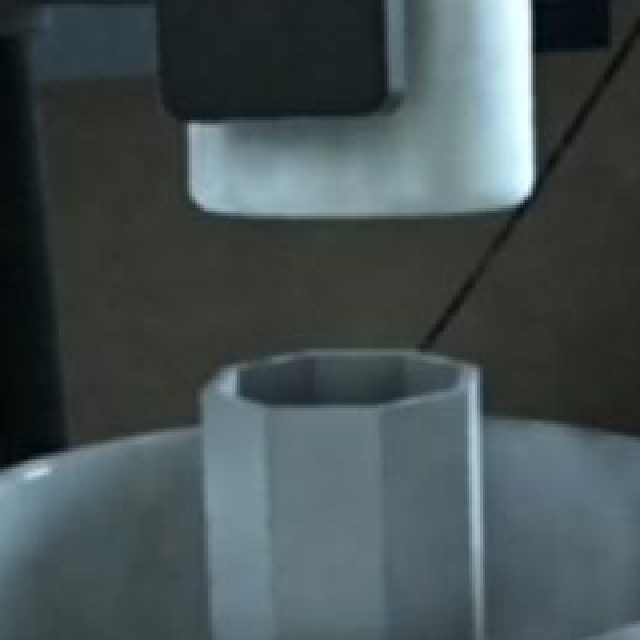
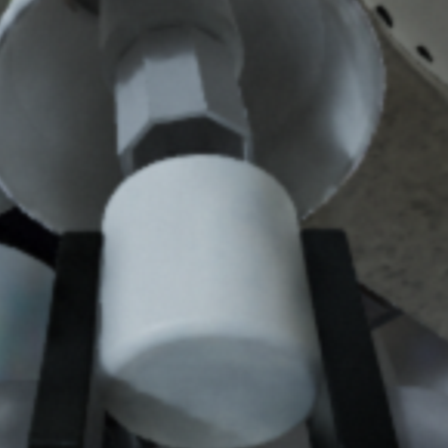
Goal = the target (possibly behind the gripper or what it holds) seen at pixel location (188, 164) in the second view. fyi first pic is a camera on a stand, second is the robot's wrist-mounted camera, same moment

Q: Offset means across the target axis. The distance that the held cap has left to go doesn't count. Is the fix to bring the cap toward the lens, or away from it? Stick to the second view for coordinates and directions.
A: Away from the lens, 2.9 mm.
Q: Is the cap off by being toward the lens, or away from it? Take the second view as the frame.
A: Toward the lens, 2.9 mm.
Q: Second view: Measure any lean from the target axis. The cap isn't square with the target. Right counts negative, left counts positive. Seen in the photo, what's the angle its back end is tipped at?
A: 4°
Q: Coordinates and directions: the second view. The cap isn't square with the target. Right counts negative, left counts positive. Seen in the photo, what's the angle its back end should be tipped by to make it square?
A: -4°
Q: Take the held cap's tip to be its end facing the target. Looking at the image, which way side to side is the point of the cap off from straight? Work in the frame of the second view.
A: Right
